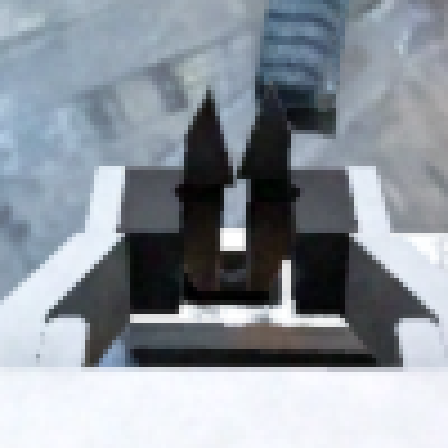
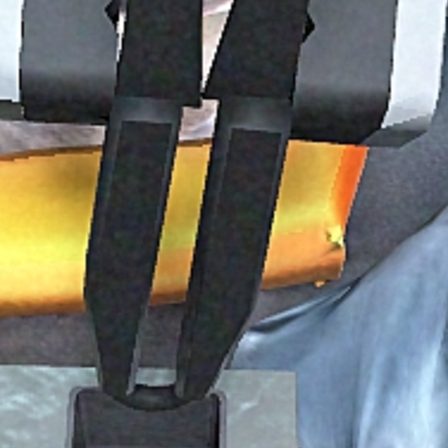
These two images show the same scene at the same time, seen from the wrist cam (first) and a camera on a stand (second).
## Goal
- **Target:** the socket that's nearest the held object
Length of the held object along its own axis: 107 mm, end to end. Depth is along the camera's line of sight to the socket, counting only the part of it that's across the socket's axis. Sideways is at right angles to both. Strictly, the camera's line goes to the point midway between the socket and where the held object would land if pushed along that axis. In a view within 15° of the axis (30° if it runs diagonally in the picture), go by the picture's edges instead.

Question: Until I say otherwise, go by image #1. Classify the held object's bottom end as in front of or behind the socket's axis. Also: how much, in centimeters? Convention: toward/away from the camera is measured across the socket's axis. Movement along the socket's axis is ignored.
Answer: 0.2 cm in front
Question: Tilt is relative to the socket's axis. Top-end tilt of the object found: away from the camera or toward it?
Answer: The top end is tilted 2° toward the camera.
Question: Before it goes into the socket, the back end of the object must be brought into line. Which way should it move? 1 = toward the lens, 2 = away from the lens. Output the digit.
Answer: 2
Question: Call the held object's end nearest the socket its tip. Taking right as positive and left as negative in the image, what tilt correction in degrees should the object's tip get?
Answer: -4°
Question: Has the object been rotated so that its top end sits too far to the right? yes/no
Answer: no
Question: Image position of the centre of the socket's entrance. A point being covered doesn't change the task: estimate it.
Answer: (232, 277)
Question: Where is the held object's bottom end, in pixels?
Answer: (231, 283)
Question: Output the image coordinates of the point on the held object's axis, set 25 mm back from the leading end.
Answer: (232, 253)
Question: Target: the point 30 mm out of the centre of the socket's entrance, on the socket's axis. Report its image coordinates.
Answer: (246, 238)
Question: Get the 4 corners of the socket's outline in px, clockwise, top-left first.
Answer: (183, 249), (279, 251), (281, 305), (183, 303)
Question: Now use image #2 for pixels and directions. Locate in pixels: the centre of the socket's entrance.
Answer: (146, 425)
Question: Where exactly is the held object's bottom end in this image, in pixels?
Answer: (149, 404)
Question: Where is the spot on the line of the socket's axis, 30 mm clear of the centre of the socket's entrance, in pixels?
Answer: (144, 327)
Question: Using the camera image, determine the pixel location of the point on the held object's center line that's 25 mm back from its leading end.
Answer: (164, 321)
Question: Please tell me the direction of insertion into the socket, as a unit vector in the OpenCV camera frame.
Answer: [0.01, 0.42, 0.91]
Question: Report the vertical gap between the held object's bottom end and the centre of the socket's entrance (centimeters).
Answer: 0.3
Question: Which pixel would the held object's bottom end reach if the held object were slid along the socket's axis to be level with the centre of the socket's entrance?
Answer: (150, 412)
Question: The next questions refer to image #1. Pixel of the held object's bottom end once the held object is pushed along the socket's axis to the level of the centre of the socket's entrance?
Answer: (230, 287)
